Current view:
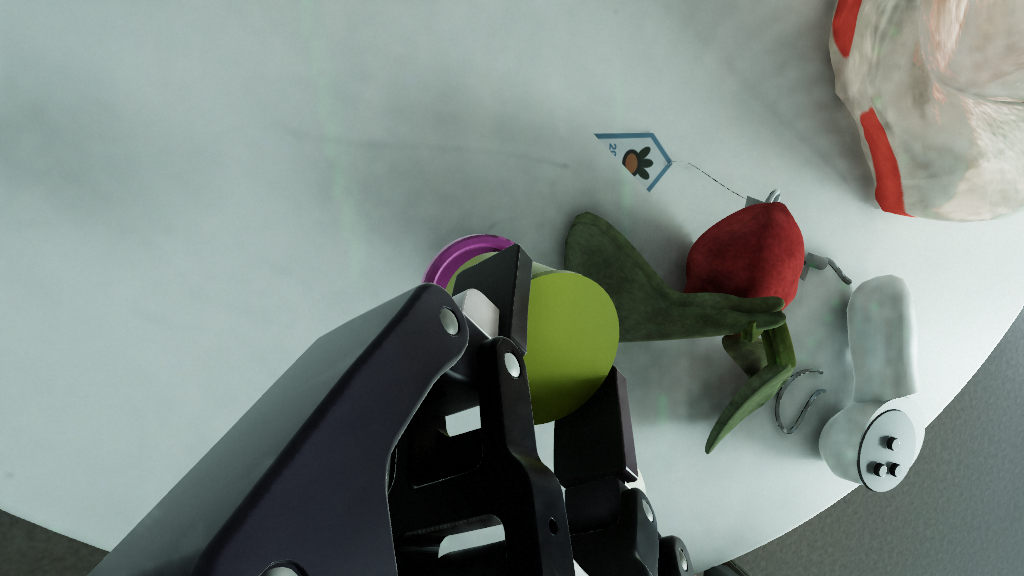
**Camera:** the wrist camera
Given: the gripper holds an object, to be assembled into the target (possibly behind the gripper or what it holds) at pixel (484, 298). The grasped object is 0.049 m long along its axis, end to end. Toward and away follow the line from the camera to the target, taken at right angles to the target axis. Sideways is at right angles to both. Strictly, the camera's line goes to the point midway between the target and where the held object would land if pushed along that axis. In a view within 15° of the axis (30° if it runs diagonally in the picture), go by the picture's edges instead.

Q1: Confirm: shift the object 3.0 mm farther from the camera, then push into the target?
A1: Not yet. Swing the object's back end 6° up in the image and 6° closer to the camera, pivoting on its leading end. Then make that move, and slide it straight in.
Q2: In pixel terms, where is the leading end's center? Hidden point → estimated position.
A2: (489, 300)
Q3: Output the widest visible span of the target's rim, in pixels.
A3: 109 px
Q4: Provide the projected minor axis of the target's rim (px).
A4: 99 px
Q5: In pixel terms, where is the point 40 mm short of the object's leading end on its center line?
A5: (539, 342)
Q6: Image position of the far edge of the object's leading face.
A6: (527, 319)
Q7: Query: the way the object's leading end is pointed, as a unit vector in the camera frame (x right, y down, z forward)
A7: [-0.41, -0.30, 0.86]
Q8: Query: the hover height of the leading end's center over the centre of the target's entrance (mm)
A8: 12.3 mm
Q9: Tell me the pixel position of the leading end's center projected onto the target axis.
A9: (495, 304)
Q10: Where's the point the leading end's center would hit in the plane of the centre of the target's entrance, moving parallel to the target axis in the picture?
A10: (478, 294)
